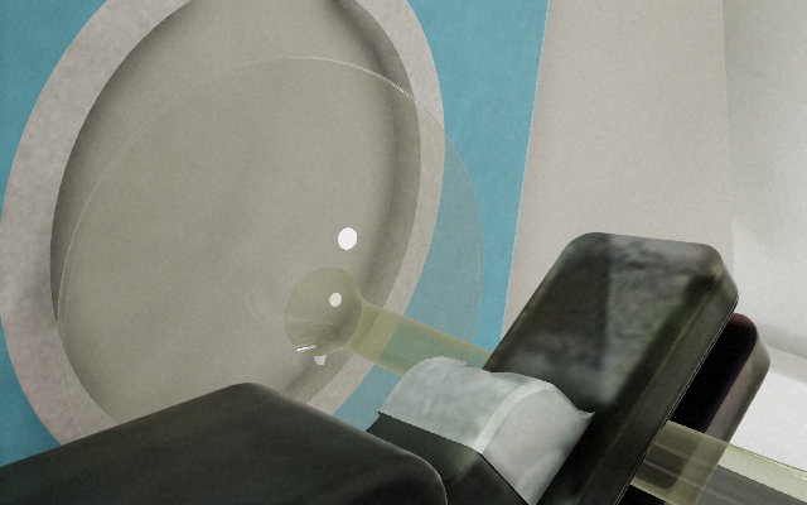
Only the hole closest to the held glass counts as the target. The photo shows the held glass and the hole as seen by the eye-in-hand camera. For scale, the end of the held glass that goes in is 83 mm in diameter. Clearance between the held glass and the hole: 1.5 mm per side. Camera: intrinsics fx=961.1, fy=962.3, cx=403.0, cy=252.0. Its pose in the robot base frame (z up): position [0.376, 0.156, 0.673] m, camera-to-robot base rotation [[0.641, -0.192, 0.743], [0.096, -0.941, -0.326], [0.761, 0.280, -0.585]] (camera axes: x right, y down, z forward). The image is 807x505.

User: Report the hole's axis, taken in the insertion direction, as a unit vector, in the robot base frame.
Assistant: [0.00, 0.00, -1.00]

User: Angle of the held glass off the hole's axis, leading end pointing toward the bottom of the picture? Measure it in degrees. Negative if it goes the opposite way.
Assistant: 1

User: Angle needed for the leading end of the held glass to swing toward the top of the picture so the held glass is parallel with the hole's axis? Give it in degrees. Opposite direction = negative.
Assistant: 1

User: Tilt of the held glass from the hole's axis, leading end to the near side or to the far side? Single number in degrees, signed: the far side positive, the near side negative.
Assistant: 15

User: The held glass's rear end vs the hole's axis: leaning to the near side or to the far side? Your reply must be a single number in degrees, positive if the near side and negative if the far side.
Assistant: 15

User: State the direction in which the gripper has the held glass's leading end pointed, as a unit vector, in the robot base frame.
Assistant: [0.22, -0.14, -0.97]

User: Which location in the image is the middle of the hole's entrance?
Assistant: (268, 222)

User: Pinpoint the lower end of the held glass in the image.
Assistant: (296, 300)

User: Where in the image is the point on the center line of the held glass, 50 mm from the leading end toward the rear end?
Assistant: (494, 384)

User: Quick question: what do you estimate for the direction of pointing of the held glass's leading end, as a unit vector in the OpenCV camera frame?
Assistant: [-0.61, -0.18, 0.77]

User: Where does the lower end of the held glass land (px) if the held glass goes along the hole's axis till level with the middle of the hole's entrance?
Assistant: (250, 279)

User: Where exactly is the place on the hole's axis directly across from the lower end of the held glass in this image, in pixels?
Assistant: (315, 240)
